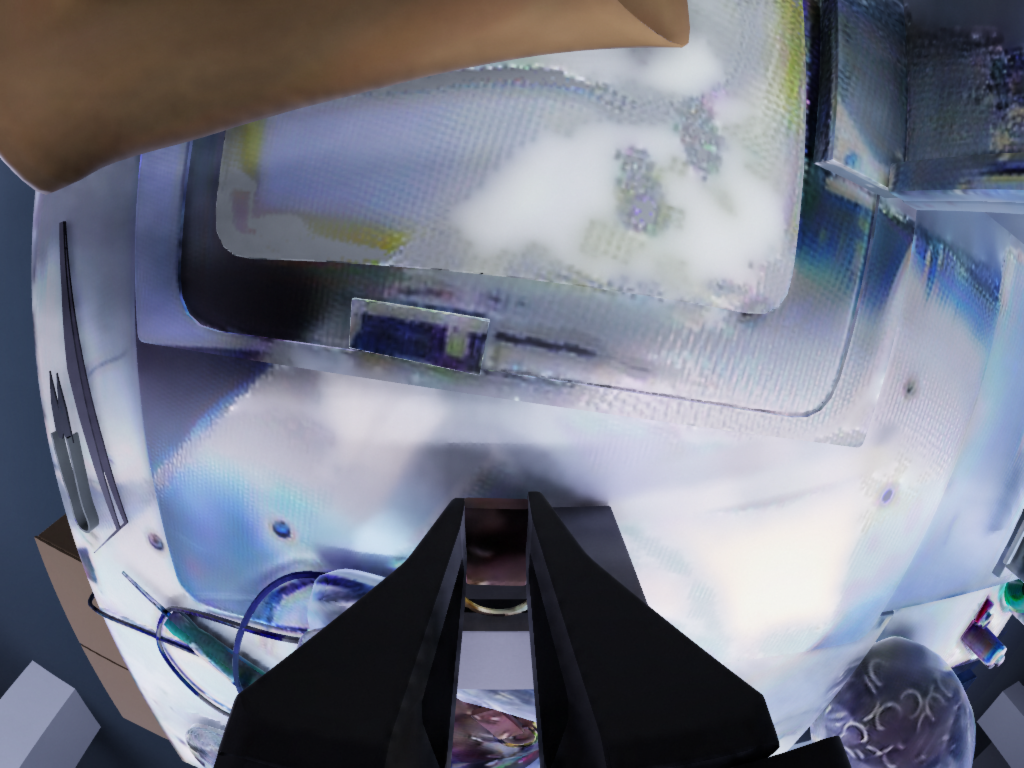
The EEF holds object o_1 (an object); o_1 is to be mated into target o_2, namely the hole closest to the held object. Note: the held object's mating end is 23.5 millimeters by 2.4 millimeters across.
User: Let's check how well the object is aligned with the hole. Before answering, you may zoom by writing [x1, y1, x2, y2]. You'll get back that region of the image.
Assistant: [400, 420, 640, 660]
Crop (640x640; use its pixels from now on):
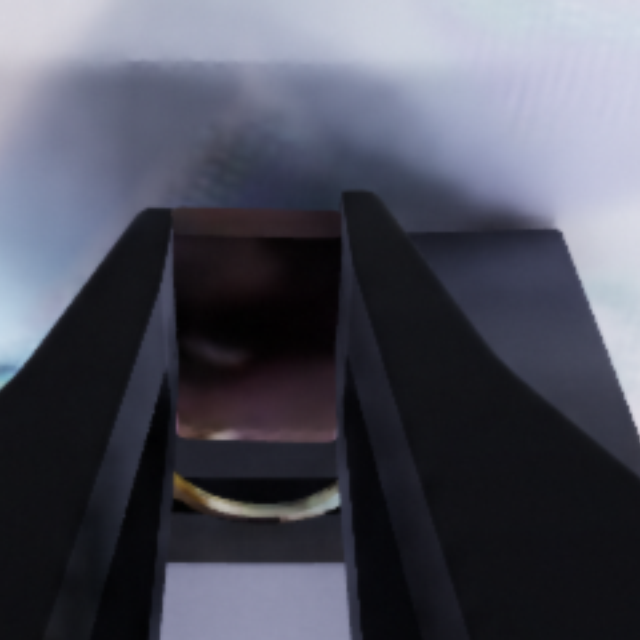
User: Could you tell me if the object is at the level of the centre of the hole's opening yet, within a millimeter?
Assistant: yes
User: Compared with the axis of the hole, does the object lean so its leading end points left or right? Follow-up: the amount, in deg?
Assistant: 0°
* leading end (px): [259, 520]
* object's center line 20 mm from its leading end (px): [257, 412]
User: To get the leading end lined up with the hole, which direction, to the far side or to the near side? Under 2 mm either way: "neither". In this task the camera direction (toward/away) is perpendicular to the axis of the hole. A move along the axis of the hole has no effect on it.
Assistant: far side
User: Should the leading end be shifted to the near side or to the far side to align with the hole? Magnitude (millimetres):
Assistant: 4 mm to the far side
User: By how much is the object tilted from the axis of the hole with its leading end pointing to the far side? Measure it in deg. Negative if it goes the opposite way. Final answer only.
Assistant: 12
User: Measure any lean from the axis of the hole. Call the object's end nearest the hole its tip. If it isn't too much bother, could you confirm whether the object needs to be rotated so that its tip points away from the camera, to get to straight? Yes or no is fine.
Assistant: No
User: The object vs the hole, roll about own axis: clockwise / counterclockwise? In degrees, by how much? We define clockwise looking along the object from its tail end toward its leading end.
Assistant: 2° clockwise
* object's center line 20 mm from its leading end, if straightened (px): [257, 384]
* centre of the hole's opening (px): [257, 495]
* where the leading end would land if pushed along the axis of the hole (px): [259, 521]
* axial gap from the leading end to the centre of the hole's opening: 0 mm
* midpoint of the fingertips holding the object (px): [257, 252]
